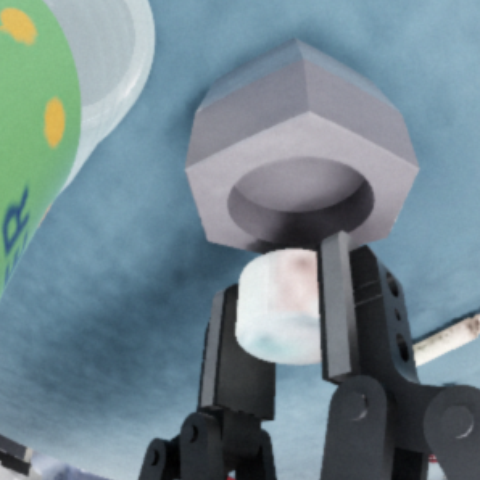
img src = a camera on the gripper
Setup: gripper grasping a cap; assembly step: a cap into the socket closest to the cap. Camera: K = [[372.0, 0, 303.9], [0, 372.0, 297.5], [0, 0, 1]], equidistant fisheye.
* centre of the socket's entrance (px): (301, 207)
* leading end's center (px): (295, 282)
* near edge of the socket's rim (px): (299, 156)
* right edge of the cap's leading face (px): (350, 281)
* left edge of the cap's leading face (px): (241, 282)
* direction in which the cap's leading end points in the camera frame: [0.01, -0.84, 0.54]
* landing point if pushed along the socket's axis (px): (294, 255)
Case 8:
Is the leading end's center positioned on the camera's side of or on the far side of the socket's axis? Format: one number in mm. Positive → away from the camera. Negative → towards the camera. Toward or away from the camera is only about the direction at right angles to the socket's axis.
24
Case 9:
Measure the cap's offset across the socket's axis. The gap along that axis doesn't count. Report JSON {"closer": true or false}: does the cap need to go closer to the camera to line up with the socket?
{"closer": true}
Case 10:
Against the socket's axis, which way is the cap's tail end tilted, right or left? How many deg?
left, 3.4°
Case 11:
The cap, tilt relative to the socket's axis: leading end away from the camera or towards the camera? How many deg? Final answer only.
away, 10.4°
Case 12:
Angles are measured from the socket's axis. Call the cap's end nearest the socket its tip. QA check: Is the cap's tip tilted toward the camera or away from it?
The tip is tilted 10.4° away from the camera.
